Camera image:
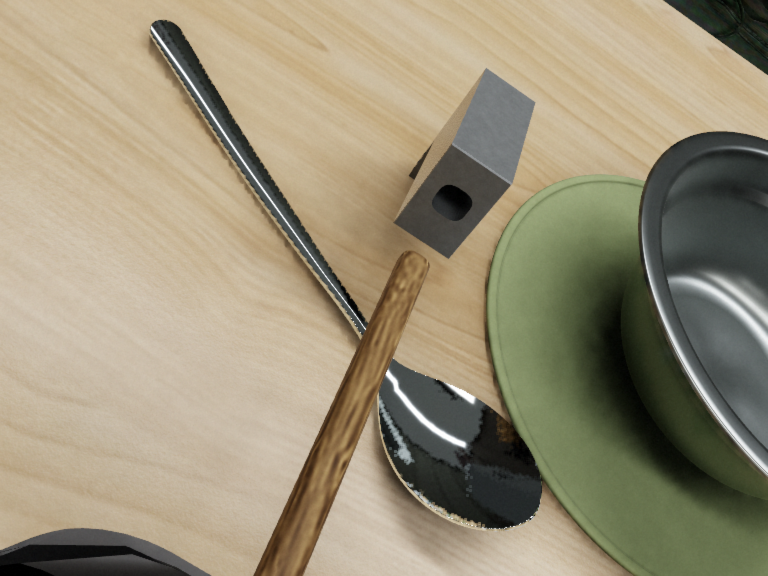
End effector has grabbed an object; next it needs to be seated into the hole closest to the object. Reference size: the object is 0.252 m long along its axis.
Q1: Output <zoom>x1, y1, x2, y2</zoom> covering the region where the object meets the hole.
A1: <zoom>310, 170, 520, 380</zoom>
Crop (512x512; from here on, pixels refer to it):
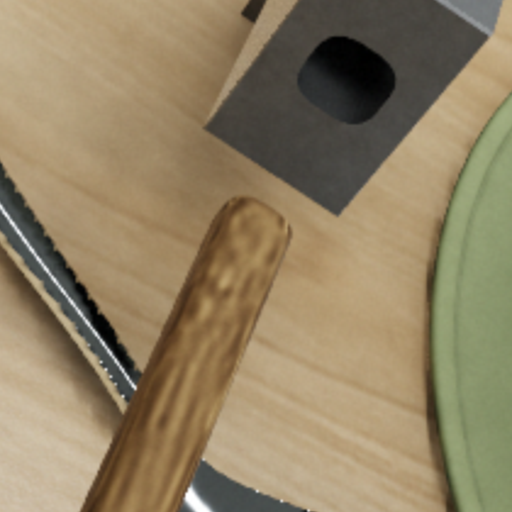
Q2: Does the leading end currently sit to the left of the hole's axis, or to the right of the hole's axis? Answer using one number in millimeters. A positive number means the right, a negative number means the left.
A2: -3.1
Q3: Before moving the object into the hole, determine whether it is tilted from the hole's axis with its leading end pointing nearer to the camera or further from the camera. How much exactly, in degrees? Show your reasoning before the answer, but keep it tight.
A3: If it were straight, the object would be seen about 37° from end-on
It's seen about 37° from end-on
Its rear end leans 37 - 37 = 0°
Answer: 0 degrees
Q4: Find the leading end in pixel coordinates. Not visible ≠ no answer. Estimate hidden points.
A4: (252, 228)
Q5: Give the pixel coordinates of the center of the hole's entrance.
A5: (346, 80)
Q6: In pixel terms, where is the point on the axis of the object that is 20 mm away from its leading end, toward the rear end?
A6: (197, 353)
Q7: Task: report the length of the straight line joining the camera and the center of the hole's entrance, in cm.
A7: 19.6 cm
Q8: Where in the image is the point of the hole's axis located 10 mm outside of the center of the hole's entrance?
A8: (326, 129)
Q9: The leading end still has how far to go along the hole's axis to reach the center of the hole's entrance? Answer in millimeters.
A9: 25.7 mm
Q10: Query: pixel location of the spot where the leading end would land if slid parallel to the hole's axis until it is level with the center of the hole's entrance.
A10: (309, 94)
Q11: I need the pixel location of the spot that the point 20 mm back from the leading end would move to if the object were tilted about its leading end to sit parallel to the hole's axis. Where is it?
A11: (198, 354)
